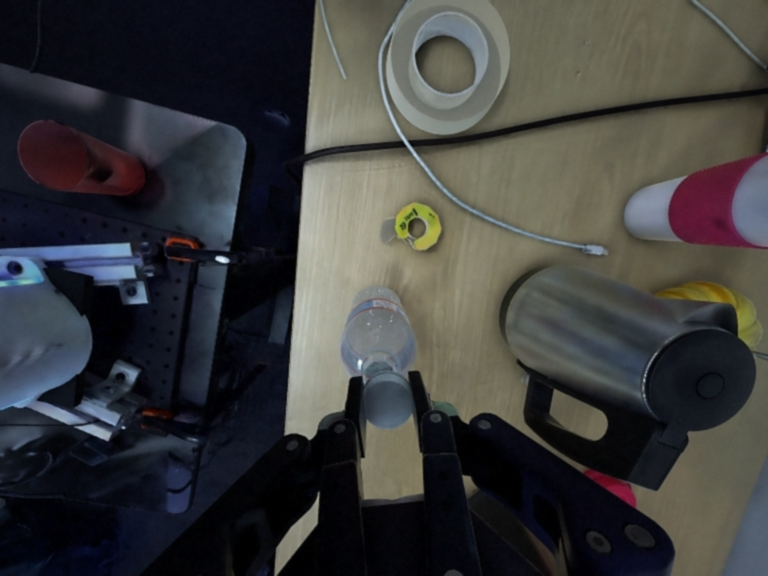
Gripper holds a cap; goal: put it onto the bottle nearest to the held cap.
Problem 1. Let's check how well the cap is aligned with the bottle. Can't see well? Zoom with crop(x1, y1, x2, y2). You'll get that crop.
crop(330, 340, 430, 440)
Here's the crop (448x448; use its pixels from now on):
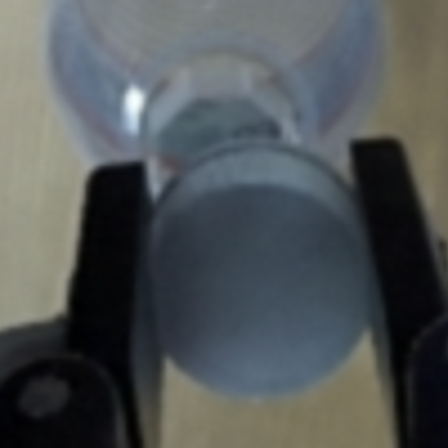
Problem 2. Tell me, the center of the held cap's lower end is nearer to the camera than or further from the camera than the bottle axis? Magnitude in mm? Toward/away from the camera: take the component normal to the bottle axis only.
0.6 mm nearer
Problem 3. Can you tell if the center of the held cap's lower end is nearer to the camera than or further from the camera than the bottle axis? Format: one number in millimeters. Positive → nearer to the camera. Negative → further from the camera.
+0.6
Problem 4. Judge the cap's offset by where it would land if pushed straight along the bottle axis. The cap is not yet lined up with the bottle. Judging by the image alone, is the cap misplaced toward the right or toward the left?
Toward the right
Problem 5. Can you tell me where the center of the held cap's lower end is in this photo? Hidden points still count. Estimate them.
(257, 246)
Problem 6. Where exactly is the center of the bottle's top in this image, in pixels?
(221, 157)
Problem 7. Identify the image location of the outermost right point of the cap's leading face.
(370, 239)
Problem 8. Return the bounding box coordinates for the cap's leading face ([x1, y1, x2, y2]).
[144, 136, 369, 355]
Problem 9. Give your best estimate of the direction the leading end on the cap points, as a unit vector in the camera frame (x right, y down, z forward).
[-0.01, -0.07, 1.00]
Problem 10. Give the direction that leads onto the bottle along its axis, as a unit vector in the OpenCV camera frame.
[-0.04, -0.17, 0.99]
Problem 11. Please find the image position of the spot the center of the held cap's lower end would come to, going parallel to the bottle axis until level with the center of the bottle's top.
(248, 152)
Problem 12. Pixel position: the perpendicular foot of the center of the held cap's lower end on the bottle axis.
(225, 253)
